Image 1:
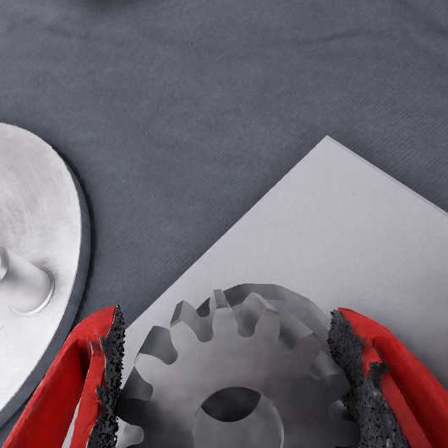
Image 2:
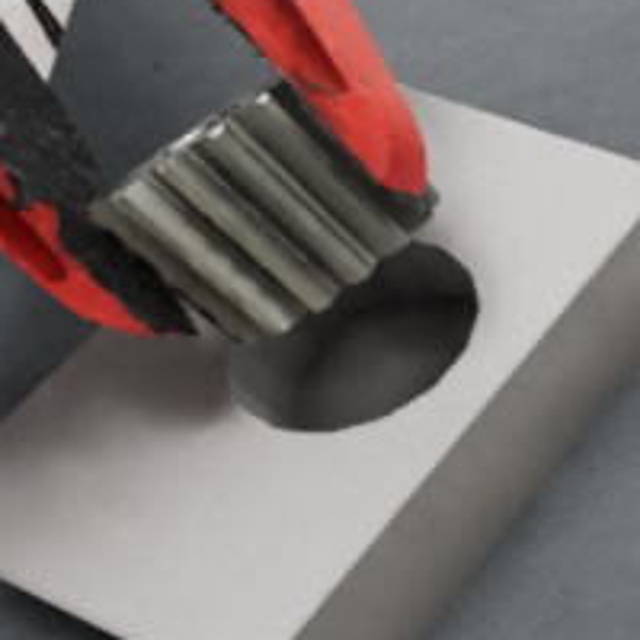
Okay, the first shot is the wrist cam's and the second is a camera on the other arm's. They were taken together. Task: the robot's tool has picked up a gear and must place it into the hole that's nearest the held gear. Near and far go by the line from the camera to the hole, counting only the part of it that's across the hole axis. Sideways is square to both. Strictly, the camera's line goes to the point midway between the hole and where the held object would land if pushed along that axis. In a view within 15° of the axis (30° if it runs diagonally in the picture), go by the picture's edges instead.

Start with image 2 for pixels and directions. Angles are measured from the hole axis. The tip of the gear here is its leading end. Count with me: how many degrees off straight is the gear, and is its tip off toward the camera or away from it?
26.8 degrees, toward the camera.
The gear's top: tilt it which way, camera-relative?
Toward the camera.
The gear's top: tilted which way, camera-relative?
Away from the camera.
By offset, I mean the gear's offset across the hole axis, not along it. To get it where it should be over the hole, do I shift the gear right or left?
left
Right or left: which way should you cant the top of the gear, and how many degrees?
Right, 3.7 degrees
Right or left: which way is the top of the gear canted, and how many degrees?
Left, 3.7 degrees
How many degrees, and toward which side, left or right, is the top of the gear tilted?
3.7 degrees, left
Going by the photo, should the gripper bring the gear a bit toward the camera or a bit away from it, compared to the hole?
A bit toward the camera, 1.5 mm.
